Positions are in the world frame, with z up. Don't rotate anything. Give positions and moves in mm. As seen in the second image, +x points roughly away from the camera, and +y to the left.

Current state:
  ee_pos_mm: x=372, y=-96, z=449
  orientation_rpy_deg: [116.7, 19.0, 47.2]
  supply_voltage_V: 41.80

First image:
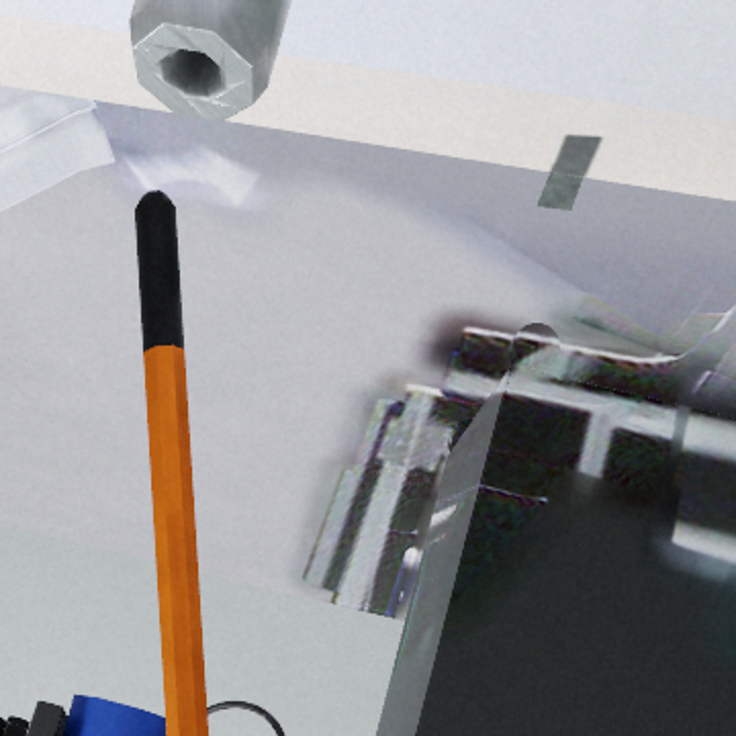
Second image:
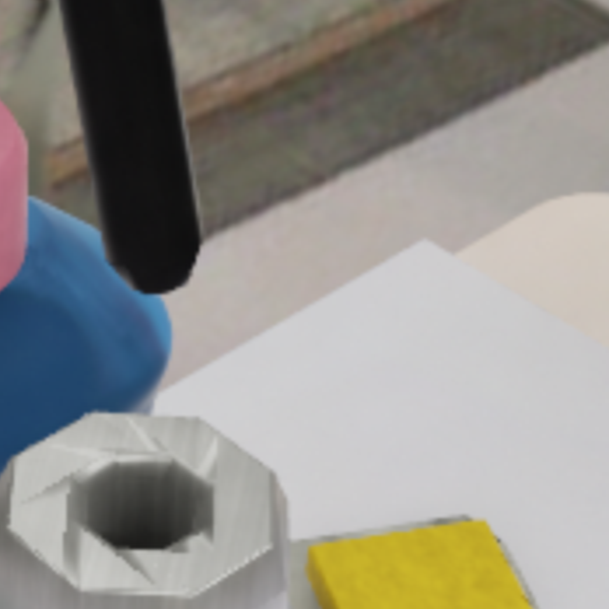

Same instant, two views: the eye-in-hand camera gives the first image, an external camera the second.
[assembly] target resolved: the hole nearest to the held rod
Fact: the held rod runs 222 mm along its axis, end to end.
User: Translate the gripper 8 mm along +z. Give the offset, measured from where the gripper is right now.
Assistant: x=0, y=0, z=8
